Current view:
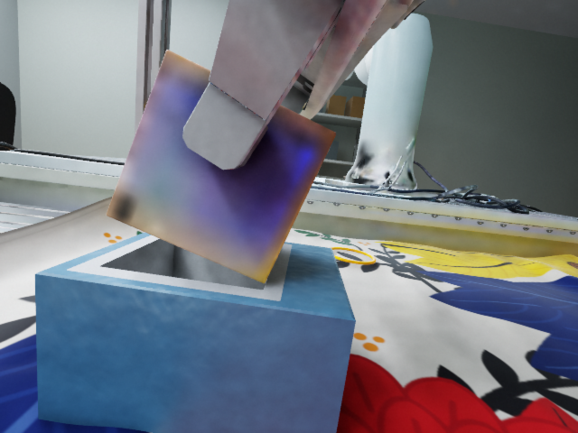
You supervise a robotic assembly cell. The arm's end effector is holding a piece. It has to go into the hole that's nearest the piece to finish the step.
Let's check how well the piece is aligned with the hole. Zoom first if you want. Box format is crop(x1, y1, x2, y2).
crop(30, 83, 380, 433)
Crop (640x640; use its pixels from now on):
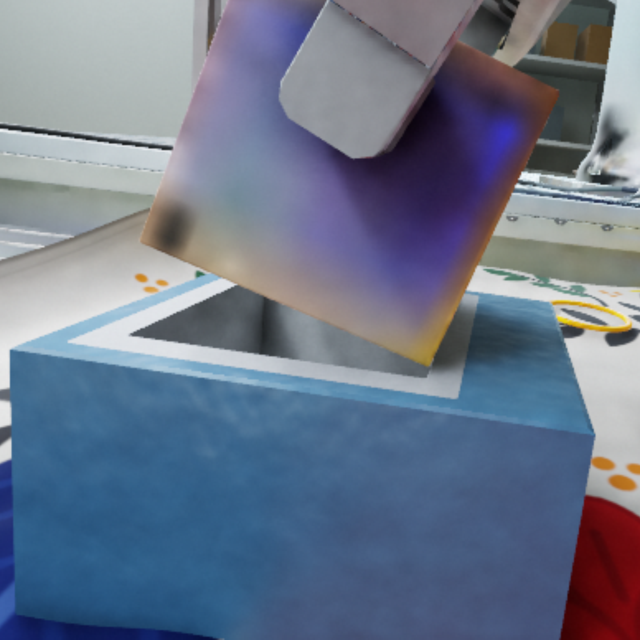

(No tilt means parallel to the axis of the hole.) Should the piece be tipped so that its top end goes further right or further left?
left

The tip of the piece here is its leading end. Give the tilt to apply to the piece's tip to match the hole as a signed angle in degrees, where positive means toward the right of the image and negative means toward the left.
+17°

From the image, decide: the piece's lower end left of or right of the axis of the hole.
Left

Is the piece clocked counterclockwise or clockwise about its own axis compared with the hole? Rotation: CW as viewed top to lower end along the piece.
Counterclockwise
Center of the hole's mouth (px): (326, 312)
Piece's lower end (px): (327, 272)
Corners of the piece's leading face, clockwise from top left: (136, 242), (261, 209), (442, 290), (428, 368)
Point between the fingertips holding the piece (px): (368, 146)
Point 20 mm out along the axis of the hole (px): (333, 234)
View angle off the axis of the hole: 72 degrees
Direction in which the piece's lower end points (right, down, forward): [-0.42, 0.89, 0.15]
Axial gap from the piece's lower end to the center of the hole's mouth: 10.6 mm
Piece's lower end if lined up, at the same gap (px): (330, 271)
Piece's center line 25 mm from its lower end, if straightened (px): (335, 170)
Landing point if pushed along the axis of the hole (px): (324, 313)
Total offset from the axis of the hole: 1.1 mm
